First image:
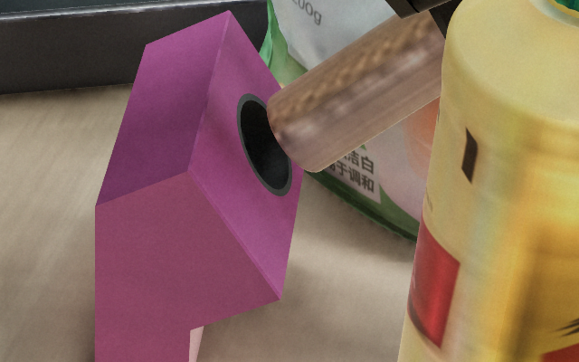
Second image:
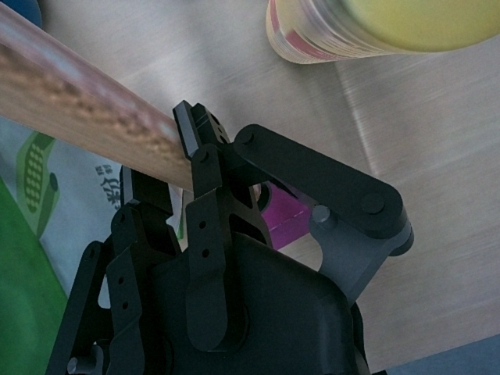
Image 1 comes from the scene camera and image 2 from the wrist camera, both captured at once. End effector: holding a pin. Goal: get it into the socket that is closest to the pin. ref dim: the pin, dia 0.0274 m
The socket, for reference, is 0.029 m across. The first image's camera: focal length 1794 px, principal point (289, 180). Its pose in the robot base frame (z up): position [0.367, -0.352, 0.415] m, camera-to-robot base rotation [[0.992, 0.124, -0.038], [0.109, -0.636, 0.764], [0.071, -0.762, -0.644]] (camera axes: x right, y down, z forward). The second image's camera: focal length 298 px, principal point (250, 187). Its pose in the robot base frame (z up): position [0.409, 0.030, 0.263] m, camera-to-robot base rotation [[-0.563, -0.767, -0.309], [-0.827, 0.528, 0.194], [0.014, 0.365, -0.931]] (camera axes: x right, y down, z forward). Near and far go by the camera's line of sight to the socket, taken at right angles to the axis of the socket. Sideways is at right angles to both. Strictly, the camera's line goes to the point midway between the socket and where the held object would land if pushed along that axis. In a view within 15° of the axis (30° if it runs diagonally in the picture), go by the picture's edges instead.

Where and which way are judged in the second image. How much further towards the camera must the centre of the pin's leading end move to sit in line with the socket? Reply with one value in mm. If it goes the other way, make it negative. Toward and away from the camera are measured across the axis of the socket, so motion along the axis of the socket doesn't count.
0.5
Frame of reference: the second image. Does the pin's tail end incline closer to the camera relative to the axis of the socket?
yes
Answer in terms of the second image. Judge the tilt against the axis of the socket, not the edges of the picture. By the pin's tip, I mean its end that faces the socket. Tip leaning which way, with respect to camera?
Away from the camera.
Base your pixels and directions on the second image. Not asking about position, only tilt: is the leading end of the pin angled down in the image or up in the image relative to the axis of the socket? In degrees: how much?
up, 7°
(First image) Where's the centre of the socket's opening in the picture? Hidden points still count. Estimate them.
(264, 144)
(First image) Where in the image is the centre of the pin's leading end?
(293, 134)
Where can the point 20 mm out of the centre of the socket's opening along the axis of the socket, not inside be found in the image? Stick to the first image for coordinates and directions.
(321, 123)
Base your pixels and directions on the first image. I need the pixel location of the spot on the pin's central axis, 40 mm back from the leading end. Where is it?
(397, 68)
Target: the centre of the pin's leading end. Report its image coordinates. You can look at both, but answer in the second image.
(243, 191)
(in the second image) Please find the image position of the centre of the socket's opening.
(250, 198)
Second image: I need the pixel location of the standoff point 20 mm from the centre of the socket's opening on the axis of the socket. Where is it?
(236, 185)
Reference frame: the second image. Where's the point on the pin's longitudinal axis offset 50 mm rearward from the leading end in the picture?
(201, 169)
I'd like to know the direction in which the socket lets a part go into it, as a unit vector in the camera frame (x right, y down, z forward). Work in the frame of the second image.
[0.46, 0.44, 0.77]
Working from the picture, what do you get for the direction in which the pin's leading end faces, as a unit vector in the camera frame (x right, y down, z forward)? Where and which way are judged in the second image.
[0.45, 0.26, 0.86]
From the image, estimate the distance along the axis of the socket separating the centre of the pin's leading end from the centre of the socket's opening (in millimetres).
9.8 mm
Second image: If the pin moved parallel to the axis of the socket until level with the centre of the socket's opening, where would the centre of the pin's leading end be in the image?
(250, 197)
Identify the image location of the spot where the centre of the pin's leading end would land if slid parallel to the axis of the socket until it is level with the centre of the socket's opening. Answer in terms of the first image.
(265, 145)
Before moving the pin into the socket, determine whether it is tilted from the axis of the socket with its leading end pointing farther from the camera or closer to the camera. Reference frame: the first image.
farther
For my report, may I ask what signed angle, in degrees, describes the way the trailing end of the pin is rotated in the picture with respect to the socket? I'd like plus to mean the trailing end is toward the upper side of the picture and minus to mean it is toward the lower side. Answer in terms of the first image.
+11°
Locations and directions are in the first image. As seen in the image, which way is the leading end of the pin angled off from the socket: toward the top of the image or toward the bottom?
bottom
